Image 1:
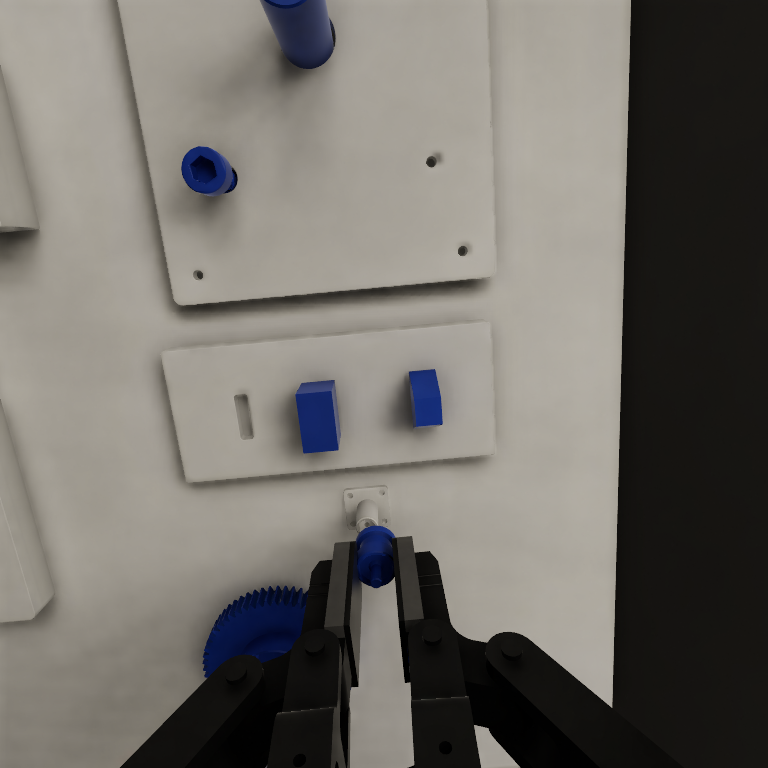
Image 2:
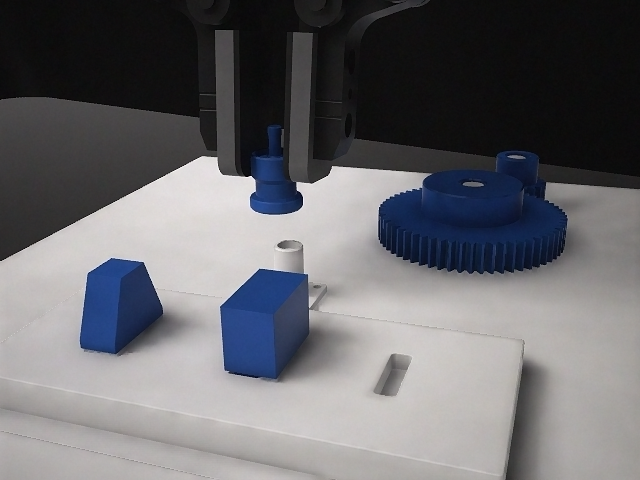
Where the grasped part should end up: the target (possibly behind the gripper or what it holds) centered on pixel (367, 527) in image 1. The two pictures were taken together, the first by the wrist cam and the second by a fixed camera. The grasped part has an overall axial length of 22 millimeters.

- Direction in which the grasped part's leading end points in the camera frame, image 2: [0.00, 0.94, 0.35]
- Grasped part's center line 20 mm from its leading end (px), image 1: (376, 578)
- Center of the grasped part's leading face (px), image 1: (376, 543)
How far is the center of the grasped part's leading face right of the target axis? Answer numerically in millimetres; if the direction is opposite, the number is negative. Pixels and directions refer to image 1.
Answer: 3.2
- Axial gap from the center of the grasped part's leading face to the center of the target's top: 10.9 mm
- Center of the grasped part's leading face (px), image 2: (276, 206)
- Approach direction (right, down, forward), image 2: [0.01, 0.93, 0.36]
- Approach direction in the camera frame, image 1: [-0.02, -0.25, 0.97]
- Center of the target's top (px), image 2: (288, 245)
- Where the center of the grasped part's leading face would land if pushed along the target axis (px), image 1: (375, 527)
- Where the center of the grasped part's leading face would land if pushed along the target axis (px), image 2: (277, 243)
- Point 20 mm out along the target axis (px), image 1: (366, 558)
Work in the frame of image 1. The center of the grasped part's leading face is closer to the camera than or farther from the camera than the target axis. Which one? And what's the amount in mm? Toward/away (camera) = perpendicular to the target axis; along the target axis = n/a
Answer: Closer, 0.2 mm
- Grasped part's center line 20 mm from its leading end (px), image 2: (274, 135)
